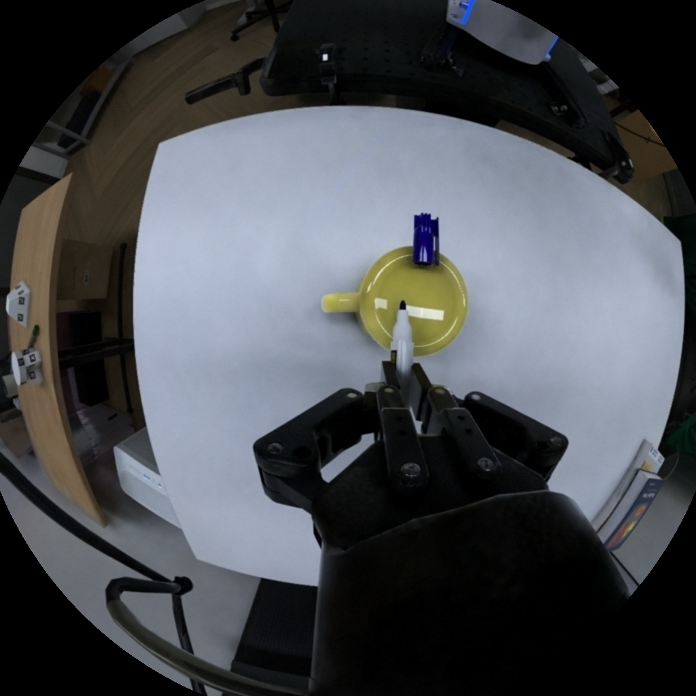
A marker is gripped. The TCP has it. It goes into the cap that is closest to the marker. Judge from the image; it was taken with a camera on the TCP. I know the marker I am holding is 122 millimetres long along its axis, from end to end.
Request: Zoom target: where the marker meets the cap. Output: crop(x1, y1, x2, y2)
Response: crop(330, 220, 470, 360)
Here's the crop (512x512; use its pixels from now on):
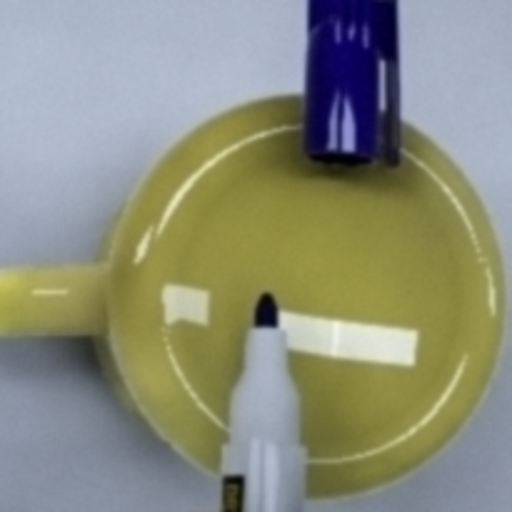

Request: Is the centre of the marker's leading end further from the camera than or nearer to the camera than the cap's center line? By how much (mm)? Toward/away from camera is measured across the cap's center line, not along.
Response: Hard to tell from this view: somewhere between 22.0 mm nearer and 10.0 mm nearer. A closer look or another angle would help.

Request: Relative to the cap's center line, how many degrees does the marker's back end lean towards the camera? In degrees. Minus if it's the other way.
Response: 12

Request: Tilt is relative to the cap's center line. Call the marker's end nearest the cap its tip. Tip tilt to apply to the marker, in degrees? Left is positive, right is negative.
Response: -4°

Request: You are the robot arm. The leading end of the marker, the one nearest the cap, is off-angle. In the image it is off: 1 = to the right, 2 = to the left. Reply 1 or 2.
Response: 2
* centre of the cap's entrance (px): (340, 159)
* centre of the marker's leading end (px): (266, 291)
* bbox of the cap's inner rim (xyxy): [307, 152, 373, 165]
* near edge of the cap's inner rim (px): (341, 152)
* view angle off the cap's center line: 79 degrees
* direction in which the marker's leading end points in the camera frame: [0.04, -1.00, 0.06]
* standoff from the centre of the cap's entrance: 28.5 mm
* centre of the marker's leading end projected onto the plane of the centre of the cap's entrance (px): (274, 139)
